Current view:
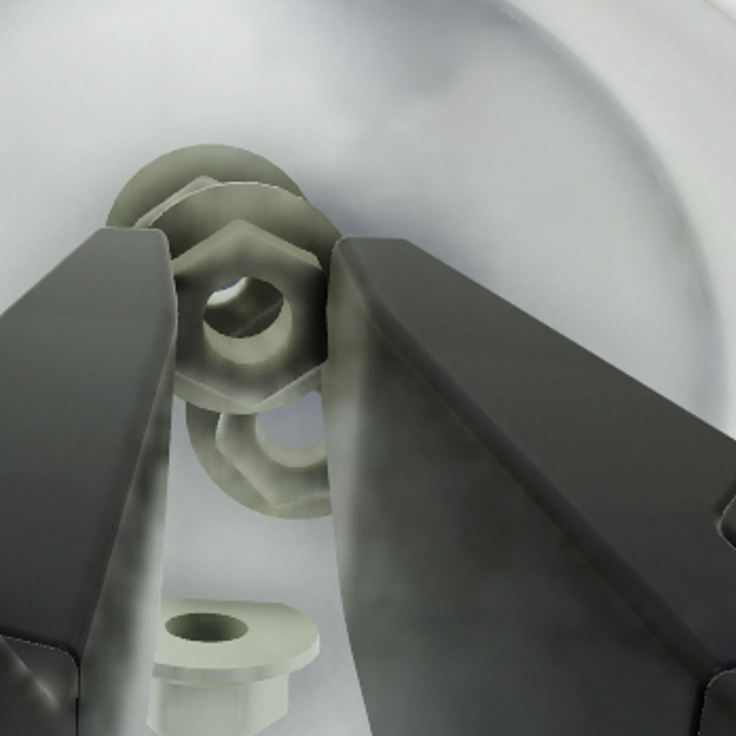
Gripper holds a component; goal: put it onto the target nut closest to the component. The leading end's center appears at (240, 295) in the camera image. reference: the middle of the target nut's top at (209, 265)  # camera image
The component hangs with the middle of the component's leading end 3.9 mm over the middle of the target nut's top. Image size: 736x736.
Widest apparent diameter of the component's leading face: 237 px
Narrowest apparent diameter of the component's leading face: 227 px
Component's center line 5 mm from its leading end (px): (247, 320)
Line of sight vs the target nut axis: 9.5°
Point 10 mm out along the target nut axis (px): (202, 294)
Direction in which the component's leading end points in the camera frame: [0.00, -0.15, 0.99]
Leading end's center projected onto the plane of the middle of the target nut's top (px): (241, 284)
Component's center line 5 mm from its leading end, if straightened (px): (238, 311)

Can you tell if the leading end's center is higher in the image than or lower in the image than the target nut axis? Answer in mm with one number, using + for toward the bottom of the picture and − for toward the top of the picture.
+1

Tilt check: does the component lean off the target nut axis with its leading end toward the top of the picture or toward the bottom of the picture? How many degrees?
Up, 6.1°

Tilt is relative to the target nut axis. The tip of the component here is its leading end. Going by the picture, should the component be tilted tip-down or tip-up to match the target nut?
tip-down

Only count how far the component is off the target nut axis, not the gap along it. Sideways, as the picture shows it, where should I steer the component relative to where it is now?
Further left

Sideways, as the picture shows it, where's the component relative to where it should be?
Too far right

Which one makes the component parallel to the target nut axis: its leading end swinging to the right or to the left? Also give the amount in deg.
Right, 5.9°
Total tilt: 8.5°
